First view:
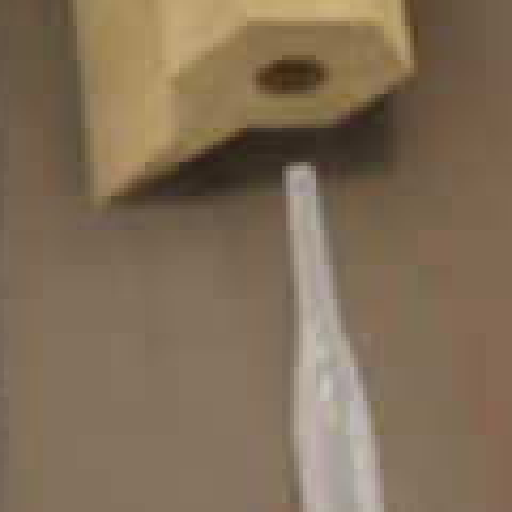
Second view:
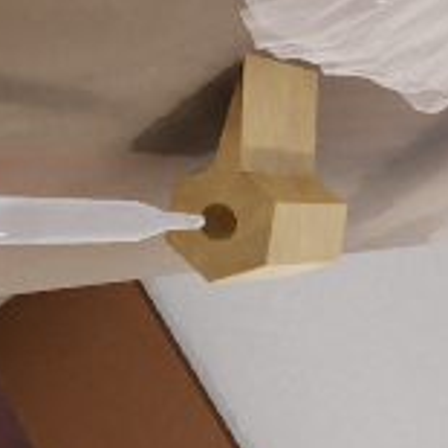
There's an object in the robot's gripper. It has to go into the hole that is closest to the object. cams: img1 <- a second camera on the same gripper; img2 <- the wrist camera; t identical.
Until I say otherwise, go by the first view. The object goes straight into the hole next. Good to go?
Yes. It's lined up and straight, so slide it straight in.
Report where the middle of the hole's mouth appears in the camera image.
(292, 76)
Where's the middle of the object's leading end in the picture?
(299, 171)
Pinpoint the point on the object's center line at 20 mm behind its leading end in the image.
(323, 362)
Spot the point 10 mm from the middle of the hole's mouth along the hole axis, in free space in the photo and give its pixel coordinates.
(303, 168)
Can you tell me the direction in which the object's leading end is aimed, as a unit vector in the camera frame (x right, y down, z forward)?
[-0.12, -0.95, 0.28]
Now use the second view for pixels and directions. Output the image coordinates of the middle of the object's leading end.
(198, 221)
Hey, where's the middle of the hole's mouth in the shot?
(218, 222)
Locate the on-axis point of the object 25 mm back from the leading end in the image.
(137, 220)
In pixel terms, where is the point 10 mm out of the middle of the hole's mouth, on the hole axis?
(196, 222)
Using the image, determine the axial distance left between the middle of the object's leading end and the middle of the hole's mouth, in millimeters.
10.3
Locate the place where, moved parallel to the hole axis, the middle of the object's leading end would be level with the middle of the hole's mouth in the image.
(220, 221)
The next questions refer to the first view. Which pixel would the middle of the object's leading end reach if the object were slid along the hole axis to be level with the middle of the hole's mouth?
(287, 77)
